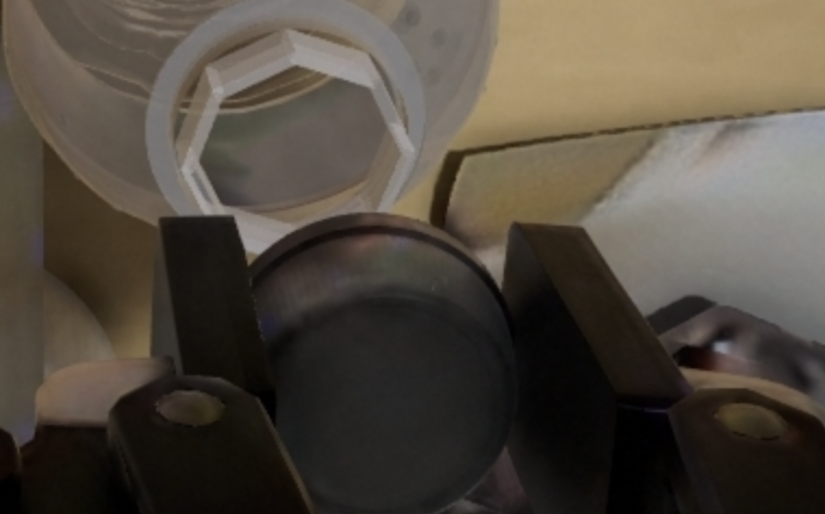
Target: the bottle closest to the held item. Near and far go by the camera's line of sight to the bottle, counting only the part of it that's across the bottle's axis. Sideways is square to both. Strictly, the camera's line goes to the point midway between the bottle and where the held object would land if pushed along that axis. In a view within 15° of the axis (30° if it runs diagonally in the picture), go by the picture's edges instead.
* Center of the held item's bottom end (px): (362, 352)
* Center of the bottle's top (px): (298, 161)
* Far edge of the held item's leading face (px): (406, 476)
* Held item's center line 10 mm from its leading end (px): (379, 403)
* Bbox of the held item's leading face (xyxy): [214, 213, 511, 483]
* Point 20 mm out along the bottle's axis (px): (329, 248)
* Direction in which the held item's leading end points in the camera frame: [-0.01, -0.31, 0.95]
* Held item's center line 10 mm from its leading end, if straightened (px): (381, 407)
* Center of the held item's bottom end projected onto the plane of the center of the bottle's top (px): (333, 270)
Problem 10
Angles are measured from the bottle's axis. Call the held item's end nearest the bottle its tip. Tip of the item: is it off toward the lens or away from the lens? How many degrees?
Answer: Away from the lens, 3°
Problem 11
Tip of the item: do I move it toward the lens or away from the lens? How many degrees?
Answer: Toward the lens, 3°
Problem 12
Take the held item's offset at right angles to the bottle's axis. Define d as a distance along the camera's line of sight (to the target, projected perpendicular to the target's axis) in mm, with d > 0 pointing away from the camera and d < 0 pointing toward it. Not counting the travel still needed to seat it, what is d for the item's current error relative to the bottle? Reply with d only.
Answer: 14
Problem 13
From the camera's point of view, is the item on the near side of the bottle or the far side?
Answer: The far side.
